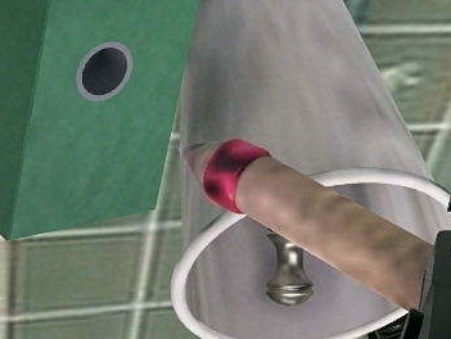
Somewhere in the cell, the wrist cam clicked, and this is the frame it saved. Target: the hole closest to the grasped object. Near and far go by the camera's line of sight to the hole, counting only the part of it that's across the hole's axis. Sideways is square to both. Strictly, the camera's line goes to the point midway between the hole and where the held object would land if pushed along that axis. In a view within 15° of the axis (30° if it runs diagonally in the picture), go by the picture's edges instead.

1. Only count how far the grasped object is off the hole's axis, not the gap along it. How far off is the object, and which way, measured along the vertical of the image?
3.4 mm toward the bottom

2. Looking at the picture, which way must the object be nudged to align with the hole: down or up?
Up

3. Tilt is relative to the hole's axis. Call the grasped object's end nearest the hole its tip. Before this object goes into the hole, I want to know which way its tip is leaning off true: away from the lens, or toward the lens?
Toward the lens

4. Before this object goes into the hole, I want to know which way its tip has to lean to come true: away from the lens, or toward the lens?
Away from the lens

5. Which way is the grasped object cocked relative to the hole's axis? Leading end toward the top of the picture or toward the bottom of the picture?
down

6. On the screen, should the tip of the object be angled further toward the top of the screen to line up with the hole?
Yes
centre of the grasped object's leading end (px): (180, 147)
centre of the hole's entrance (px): (104, 71)
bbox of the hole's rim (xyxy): [81, 47, 127, 95]
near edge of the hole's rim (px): (88, 59)
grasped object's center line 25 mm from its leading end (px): (280, 202)
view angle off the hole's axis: 40°
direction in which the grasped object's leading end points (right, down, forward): [-0.79, -0.29, 0.55]
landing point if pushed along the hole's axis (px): (95, 85)
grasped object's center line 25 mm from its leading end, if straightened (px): (267, 210)
